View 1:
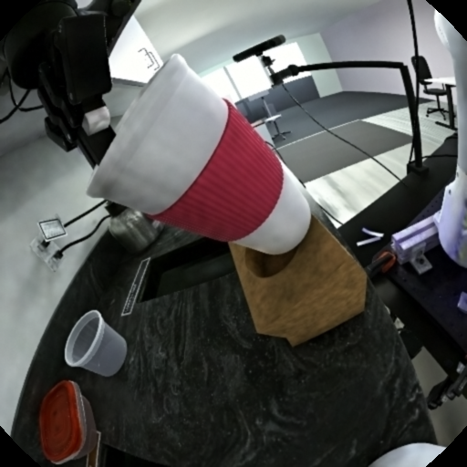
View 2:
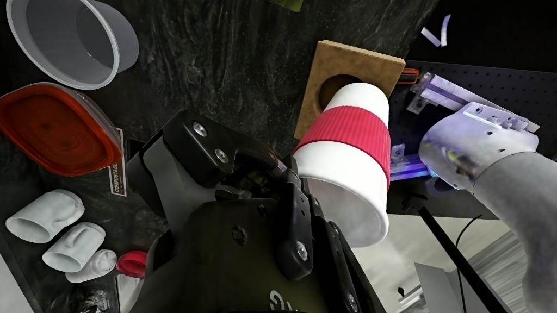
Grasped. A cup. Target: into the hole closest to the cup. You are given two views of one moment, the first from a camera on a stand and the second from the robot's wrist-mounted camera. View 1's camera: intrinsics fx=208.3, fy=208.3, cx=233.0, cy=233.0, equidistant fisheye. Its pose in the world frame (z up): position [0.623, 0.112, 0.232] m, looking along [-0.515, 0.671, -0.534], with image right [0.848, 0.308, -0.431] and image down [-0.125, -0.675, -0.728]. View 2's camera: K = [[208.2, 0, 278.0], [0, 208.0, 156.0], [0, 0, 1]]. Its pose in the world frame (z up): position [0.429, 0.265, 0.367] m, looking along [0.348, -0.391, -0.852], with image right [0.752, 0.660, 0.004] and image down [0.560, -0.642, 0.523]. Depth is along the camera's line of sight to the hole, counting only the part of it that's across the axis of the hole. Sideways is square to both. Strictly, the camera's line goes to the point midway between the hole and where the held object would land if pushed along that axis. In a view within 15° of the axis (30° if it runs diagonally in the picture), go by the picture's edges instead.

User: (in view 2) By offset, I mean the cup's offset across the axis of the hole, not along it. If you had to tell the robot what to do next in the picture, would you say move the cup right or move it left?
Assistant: I'd say move it left.

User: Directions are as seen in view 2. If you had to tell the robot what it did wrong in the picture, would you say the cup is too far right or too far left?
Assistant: I'd say it's too far right.

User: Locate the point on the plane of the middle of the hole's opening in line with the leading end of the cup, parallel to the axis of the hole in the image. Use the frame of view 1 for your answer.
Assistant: [284, 225]

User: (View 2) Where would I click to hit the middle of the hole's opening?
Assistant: [340, 103]

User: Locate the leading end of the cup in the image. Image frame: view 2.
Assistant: [358, 108]

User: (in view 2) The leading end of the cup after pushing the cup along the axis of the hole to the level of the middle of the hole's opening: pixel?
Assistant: [358, 106]

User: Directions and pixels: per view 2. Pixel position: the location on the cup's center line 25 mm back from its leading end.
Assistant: [354, 119]

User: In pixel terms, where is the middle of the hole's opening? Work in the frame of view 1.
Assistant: [270, 243]

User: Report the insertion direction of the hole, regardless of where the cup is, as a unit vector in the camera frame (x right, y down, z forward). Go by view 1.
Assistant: [0.74, 0.44, 0.51]

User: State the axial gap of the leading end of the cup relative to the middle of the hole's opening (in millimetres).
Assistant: 7.7

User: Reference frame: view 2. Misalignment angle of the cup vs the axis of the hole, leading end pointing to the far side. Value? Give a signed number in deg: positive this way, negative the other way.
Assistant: -13

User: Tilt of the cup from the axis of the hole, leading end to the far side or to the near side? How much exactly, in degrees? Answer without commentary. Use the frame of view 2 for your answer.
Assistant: 13° to the near side

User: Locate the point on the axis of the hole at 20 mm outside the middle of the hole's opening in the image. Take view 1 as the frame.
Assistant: [257, 234]

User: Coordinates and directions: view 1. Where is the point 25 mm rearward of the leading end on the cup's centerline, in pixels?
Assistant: [265, 211]

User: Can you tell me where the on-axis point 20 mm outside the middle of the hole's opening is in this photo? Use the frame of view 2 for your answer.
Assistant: [337, 108]

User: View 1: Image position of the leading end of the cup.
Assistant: [279, 221]

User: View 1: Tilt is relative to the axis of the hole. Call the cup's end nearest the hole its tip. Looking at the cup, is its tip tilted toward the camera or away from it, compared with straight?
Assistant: away
